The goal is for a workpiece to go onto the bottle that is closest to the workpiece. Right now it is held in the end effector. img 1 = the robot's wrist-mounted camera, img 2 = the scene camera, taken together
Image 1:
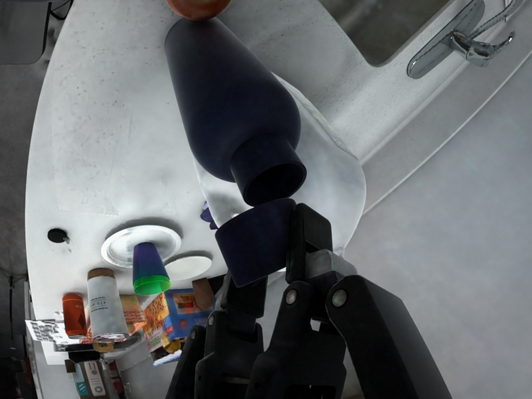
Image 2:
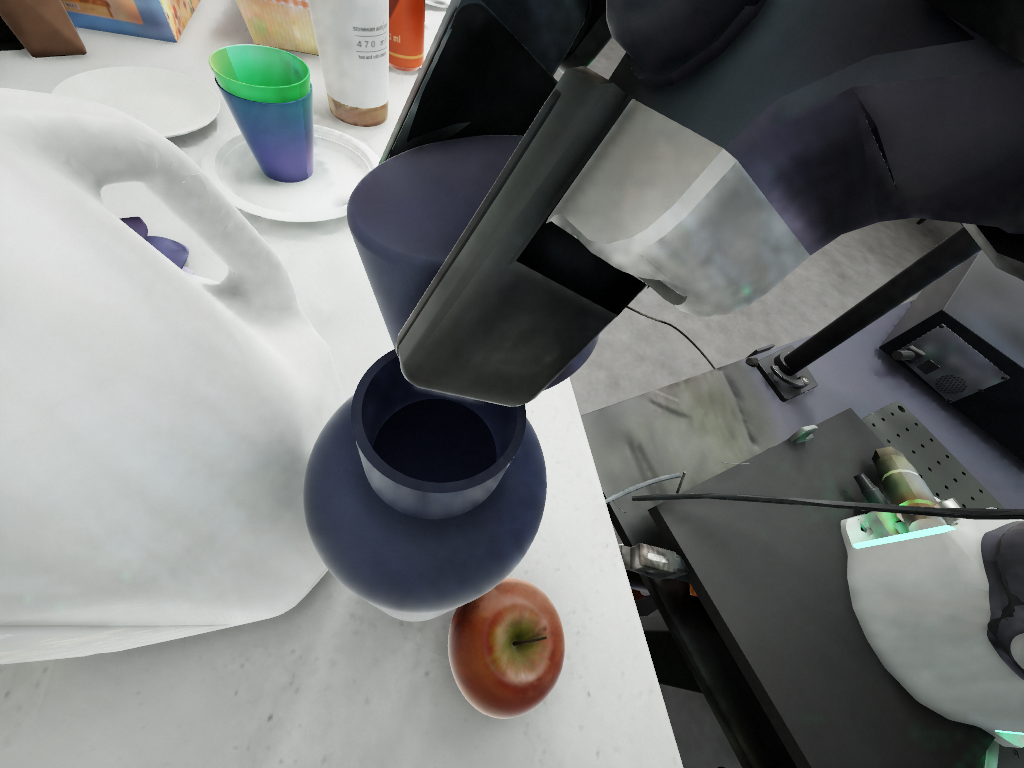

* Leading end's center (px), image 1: (254, 218)
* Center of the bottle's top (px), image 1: (275, 185)
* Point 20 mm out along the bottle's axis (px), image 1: (292, 216)
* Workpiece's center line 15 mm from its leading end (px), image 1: (267, 246)
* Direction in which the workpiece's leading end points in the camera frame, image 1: [-0.41, -0.87, 0.27]
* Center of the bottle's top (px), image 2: (442, 407)
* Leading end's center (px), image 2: (496, 320)
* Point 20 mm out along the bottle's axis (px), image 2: (450, 352)
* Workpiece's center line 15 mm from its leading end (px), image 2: (491, 257)
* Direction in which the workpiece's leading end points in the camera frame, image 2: [0.03, 0.62, 0.78]
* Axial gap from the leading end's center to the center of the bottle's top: 13 mm
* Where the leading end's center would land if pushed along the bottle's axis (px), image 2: (486, 357)
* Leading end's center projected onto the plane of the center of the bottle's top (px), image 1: (245, 197)
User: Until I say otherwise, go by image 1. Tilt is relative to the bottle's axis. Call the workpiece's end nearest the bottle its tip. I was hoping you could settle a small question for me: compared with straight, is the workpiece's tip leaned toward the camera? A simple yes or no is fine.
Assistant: Yes
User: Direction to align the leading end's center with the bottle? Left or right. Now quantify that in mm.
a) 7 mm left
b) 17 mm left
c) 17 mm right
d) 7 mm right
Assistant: c
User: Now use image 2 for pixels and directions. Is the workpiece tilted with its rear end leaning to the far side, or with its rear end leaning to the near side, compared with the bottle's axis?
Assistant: Far side
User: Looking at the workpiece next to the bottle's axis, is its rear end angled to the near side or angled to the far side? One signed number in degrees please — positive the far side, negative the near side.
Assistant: 5
